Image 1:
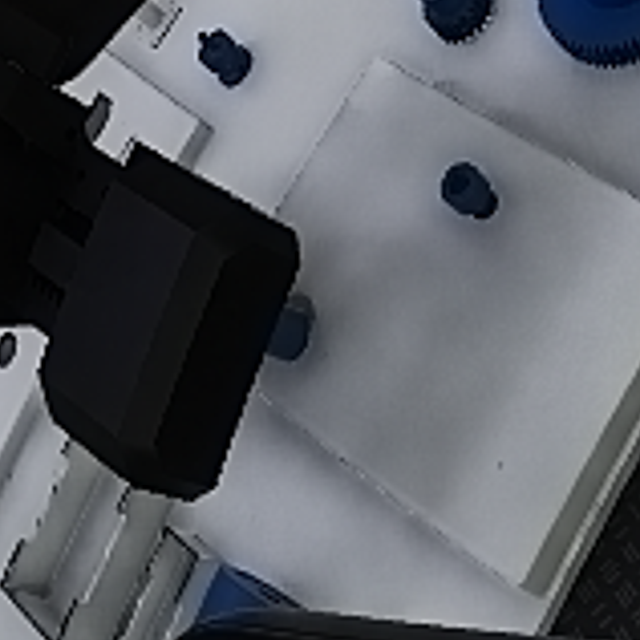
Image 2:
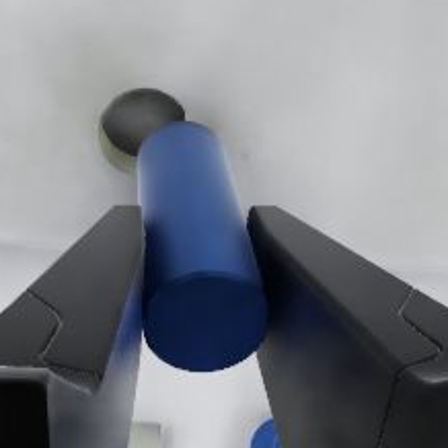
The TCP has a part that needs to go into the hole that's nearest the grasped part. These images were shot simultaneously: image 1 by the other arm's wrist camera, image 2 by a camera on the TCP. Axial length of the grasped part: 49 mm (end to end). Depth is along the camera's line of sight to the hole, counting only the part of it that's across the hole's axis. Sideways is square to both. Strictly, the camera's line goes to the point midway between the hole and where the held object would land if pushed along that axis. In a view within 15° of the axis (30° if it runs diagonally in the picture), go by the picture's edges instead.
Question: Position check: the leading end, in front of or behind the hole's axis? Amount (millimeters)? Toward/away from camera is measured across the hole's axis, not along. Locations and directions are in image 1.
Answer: 7 mm in front
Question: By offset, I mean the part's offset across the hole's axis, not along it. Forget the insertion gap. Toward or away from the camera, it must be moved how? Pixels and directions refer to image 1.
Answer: Away from the camera
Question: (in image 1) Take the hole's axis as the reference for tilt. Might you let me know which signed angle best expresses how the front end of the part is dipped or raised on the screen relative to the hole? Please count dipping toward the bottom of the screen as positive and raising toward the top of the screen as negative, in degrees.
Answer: -8°
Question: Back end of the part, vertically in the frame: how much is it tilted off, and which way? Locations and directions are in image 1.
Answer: 8°, down
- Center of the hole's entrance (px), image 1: (292, 320)
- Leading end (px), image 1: (291, 335)
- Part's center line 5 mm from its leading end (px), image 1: (280, 330)
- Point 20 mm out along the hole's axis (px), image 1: (253, 294)
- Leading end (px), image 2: (181, 161)
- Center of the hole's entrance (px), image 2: (144, 133)
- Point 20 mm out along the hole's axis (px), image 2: (147, 165)
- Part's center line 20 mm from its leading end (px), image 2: (190, 214)
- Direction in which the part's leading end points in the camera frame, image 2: [0.02, -0.41, 0.91]
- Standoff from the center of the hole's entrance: 4 mm
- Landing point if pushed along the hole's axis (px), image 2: (179, 154)
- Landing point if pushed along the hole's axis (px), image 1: (299, 340)
